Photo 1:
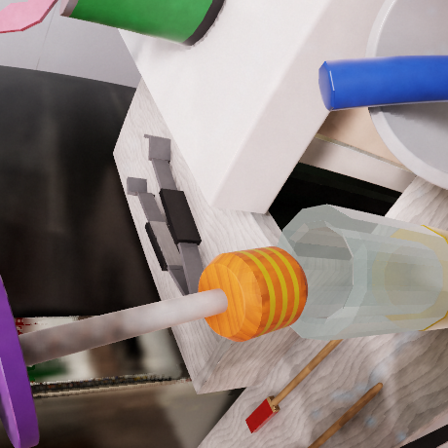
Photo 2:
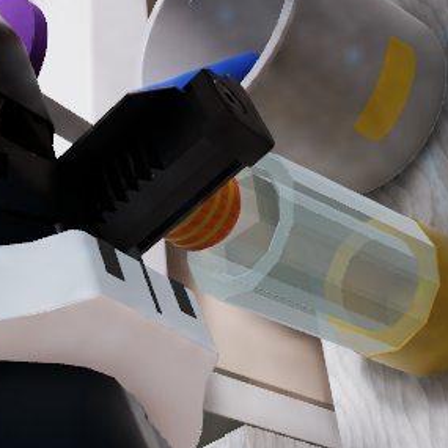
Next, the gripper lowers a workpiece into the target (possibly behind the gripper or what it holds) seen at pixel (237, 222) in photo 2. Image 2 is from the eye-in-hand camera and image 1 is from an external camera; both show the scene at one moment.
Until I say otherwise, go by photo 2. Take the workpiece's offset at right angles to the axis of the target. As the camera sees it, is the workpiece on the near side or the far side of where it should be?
the near side
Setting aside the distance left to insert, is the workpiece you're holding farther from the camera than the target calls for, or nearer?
Nearer
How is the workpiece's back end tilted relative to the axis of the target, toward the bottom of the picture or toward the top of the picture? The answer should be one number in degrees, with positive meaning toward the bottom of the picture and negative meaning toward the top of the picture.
-6
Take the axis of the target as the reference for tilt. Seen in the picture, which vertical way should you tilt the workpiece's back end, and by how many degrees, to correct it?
Down, 6°
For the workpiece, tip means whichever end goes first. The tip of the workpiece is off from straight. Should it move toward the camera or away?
toward
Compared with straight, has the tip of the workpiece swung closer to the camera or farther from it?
farther
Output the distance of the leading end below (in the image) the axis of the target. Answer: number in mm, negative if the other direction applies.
0
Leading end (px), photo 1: (282, 285)
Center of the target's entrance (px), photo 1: (314, 272)
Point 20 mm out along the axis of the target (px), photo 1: (268, 270)
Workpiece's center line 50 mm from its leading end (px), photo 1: (145, 319)
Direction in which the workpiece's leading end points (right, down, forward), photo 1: [0.68, -0.20, 0.71]
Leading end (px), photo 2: (210, 213)
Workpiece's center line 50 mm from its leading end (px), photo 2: (91, 140)
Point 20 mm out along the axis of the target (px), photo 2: (185, 200)
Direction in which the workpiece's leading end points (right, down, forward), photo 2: [0.68, 0.45, 0.58]
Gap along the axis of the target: 14 mm
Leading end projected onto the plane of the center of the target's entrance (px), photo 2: (245, 227)
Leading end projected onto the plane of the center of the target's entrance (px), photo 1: (313, 285)
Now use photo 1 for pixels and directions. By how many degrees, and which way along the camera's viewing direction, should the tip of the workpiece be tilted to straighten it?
6° toward the camera
